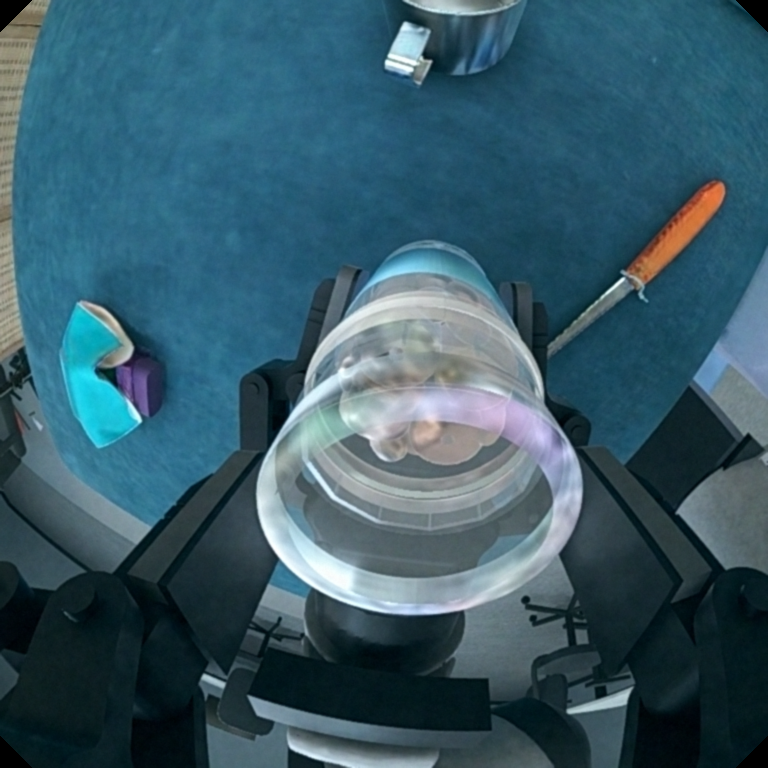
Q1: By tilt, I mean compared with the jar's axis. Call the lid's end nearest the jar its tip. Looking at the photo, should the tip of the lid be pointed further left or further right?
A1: It should be pointed further right.
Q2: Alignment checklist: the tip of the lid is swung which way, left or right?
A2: left
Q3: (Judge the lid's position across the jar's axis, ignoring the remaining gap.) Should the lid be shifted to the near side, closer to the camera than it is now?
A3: Yes
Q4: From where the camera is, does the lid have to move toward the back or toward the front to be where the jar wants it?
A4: front
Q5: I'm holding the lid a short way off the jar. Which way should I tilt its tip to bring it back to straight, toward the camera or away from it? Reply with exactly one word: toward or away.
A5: toward
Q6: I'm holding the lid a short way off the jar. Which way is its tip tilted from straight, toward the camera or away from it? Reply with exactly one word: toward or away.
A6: away
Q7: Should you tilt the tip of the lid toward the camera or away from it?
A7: toward
